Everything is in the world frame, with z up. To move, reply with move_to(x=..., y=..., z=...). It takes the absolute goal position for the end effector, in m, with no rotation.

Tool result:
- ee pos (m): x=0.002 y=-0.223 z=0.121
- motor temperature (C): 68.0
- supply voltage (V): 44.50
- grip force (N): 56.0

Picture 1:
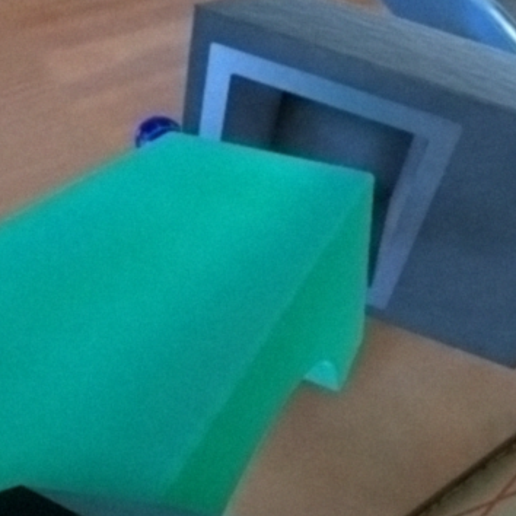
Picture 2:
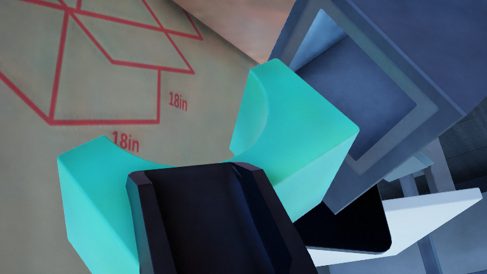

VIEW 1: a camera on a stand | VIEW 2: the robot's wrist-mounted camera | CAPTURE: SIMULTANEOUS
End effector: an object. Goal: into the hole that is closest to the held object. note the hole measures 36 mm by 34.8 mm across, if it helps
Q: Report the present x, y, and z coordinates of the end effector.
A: x=0.002 y=-0.223 z=0.121

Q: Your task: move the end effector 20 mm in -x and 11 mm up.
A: move_to(x=-0.018, y=-0.223, z=0.132)
